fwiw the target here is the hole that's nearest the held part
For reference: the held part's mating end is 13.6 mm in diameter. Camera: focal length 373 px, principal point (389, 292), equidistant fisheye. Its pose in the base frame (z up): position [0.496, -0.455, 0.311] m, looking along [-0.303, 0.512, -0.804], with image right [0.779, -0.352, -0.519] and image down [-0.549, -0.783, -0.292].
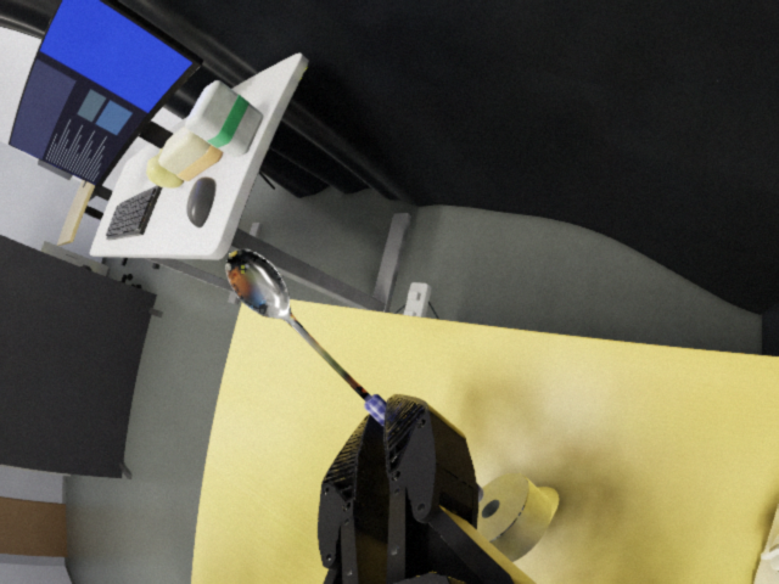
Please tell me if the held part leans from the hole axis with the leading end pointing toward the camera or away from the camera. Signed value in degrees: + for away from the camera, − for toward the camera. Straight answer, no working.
8

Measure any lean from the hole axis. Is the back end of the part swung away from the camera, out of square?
No

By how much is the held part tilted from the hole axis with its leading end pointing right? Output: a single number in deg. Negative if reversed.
0

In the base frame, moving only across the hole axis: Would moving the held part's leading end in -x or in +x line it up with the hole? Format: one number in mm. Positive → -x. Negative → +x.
-3.3

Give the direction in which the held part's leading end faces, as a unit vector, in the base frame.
[0.10, -0.76, -0.64]

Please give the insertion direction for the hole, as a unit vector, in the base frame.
[0.17, -0.83, -0.54]

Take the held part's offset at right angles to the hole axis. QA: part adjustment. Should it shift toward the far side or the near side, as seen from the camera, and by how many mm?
Near side, 6.0 mm

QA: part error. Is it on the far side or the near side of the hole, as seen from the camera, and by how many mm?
Far side, 6.0 mm
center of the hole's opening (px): (490, 508)
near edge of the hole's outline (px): (495, 512)
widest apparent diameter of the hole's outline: 23 px
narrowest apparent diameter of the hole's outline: 12 px
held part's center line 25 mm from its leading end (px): (454, 478)
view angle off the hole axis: 58°
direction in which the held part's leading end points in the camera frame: [0.68, 0.73, 0.09]

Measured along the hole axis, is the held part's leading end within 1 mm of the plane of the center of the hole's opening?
no
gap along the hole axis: 7.9 mm
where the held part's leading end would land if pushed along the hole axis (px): (486, 505)
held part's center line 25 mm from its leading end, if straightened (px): (452, 476)
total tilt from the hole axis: 8°
